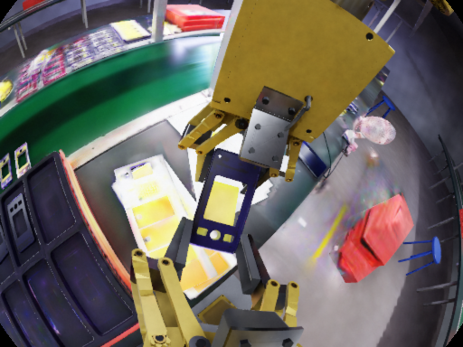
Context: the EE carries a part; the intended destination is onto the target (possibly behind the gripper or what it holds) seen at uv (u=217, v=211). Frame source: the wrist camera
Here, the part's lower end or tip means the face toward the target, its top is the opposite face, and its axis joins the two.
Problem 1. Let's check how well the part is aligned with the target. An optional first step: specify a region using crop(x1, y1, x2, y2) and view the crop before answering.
crop(130, 100, 310, 280)
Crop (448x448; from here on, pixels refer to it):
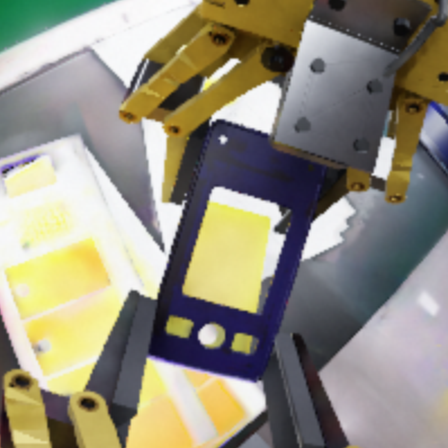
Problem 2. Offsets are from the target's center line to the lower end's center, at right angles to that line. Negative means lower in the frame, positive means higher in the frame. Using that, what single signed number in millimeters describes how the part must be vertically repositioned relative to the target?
+2.5 mm
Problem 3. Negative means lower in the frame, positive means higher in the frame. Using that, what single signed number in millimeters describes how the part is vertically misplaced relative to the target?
-2.5 mm
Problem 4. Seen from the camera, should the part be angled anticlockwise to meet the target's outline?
Yes
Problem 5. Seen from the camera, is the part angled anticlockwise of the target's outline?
No
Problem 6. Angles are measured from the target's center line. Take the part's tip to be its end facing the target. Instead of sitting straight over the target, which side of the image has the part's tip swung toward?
Right
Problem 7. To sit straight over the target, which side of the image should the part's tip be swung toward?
Left
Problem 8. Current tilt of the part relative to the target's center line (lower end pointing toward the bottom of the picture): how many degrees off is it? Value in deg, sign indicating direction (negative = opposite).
-26
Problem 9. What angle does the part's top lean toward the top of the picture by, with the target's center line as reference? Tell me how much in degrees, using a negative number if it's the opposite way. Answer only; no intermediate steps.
-26
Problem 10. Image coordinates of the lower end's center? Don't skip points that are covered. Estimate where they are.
x=234, y=254
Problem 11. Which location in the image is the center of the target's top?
x=217, y=276
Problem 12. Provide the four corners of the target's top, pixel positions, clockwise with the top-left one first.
x=191, y=194, x=272, y=217, x=248, y=363, x=155, y=342
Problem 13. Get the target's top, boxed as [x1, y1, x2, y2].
[155, 194, 272, 363]
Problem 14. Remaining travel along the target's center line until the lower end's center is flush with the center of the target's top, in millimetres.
Can't tell exactly from this far: probably 36 to 61 mm. A closer look would settle it.
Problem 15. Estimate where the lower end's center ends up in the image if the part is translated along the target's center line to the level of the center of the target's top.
x=214, y=281
